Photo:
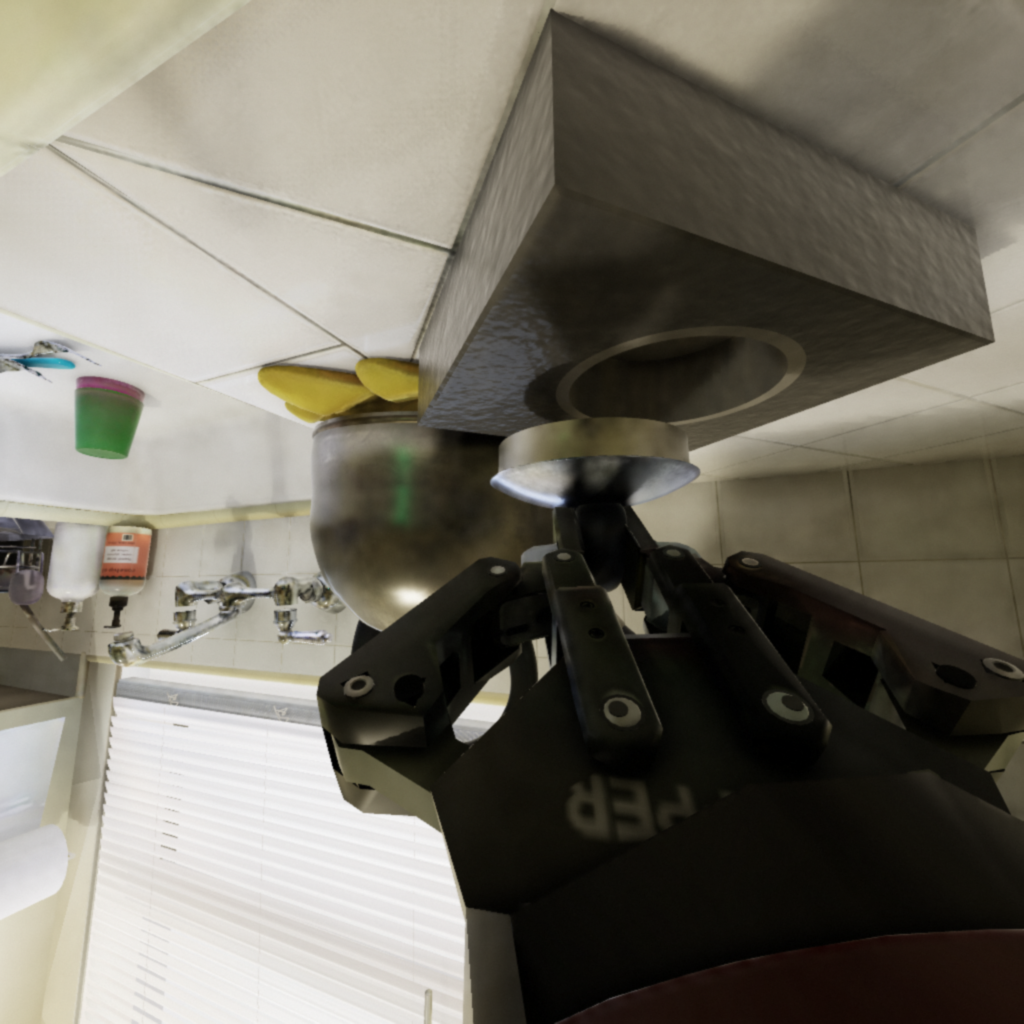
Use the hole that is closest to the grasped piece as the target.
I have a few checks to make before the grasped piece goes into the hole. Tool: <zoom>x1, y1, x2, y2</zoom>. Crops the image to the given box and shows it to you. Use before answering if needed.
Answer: <zoom>270, 140, 870, 740</zoom>
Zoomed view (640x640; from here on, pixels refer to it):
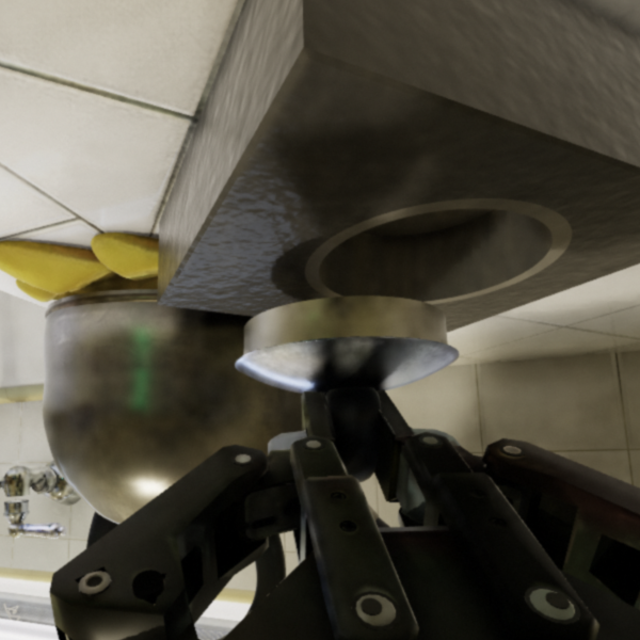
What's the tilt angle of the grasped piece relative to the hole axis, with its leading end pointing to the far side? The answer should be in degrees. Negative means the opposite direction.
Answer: -1
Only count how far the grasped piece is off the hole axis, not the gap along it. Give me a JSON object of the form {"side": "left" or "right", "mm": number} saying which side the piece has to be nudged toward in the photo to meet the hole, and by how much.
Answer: {"side": "right", "mm": 30}
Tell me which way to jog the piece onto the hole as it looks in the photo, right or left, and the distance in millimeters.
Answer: Right, 30 millimeters
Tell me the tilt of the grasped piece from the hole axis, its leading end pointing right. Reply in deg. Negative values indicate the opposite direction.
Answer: 0
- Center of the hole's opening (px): (427, 266)
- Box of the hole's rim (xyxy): [318, 209, 551, 302]
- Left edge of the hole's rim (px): (319, 278)
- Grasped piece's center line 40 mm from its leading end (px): (345, 443)
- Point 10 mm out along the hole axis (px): (428, 293)
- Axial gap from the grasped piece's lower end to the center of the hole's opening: 22 mm
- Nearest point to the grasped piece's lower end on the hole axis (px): (430, 326)
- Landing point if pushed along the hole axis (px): (339, 268)
